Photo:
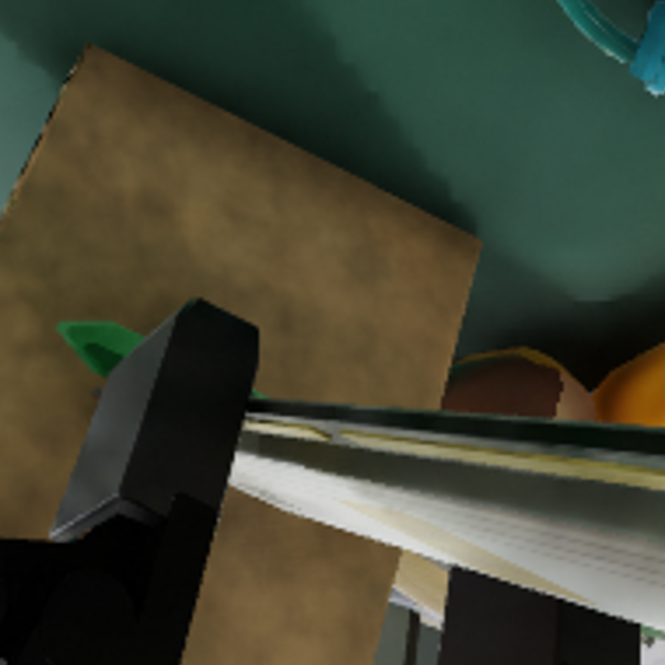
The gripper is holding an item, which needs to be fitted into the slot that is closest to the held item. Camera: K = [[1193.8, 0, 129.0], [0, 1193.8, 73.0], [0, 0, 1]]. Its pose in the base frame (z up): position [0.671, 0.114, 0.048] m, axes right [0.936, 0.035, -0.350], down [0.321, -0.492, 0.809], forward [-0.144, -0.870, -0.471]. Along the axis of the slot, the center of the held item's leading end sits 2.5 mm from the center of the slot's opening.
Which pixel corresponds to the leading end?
[194, 441]

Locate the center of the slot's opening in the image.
[171, 379]

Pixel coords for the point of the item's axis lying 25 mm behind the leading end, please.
[257, 453]

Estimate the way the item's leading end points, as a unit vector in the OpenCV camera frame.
[-0.23, 0.23, 0.94]

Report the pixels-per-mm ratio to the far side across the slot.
6.8

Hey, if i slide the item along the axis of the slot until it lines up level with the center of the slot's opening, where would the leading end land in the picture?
[188, 443]

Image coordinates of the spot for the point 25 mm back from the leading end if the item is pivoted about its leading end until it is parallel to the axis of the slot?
[263, 413]

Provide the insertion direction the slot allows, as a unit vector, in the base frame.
[-0.25, -0.97, 0.00]

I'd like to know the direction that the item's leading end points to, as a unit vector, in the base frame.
[-0.28, -0.94, -0.18]

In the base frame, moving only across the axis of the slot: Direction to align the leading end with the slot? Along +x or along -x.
-x

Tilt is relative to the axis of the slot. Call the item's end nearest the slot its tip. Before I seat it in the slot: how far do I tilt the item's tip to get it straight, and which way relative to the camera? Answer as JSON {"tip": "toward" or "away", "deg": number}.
{"tip": "toward", "deg": 6}

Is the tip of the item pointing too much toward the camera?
No

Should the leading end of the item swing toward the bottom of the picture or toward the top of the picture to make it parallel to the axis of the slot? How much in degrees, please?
8 deg down

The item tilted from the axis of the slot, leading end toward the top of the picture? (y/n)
Yes

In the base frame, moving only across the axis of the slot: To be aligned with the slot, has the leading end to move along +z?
No

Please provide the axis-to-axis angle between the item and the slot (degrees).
10
